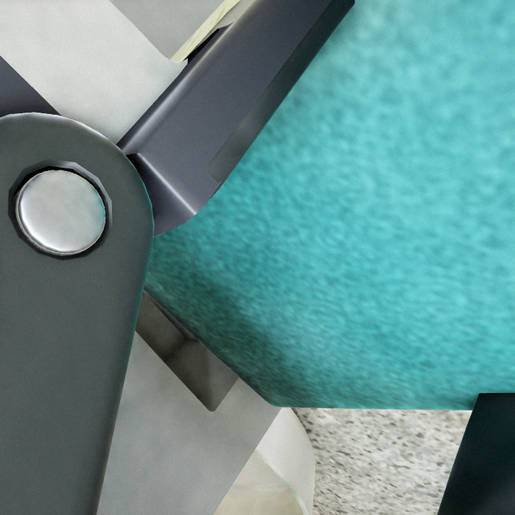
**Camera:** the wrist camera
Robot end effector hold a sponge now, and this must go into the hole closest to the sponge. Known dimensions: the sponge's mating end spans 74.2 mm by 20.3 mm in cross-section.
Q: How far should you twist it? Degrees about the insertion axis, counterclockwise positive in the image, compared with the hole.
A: -3
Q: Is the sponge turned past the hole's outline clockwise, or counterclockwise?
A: counterclockwise
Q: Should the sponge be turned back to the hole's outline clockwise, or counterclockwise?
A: clockwise
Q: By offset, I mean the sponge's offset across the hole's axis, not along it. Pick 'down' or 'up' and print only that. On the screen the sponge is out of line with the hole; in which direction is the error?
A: up
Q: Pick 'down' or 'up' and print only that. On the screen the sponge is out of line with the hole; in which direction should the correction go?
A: down
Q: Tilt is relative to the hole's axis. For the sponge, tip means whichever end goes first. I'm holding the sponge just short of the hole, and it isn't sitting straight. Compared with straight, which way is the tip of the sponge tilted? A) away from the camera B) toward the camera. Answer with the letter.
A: A
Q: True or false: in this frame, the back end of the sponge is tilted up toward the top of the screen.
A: True
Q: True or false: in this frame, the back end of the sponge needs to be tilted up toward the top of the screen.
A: False
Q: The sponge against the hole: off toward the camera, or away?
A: away
